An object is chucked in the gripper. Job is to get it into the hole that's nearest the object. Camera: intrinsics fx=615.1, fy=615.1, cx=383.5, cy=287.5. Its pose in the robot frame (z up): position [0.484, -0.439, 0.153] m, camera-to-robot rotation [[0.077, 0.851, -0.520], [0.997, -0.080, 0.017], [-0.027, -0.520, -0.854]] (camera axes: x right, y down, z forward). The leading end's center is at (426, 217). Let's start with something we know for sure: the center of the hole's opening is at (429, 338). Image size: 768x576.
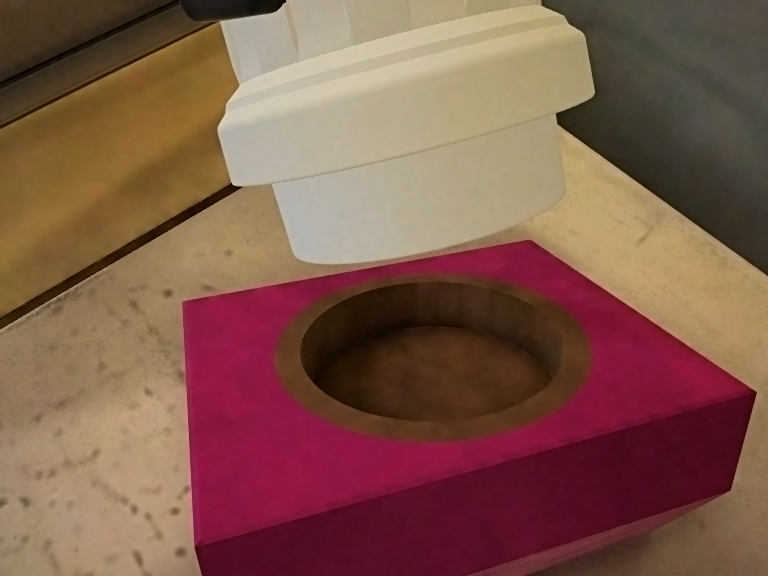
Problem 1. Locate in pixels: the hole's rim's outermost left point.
(302, 340)
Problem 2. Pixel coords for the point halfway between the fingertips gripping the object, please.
(375, 22)
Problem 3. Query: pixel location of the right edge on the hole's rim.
(561, 336)
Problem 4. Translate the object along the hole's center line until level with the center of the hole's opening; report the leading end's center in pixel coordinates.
(428, 339)
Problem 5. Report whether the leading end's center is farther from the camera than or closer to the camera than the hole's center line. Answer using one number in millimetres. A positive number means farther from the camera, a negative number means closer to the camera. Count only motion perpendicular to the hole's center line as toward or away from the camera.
-0.2
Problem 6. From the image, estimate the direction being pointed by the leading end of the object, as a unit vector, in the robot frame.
[0.65, 0.17, -0.74]
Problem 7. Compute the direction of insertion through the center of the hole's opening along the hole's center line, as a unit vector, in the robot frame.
[0.53, -0.01, -0.85]
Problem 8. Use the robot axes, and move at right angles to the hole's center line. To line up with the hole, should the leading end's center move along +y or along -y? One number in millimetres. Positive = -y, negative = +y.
-0.3
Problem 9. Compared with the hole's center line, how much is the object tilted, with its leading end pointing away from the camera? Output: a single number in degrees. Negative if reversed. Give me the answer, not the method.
-8
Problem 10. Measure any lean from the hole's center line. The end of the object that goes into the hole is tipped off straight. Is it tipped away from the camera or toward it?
toward
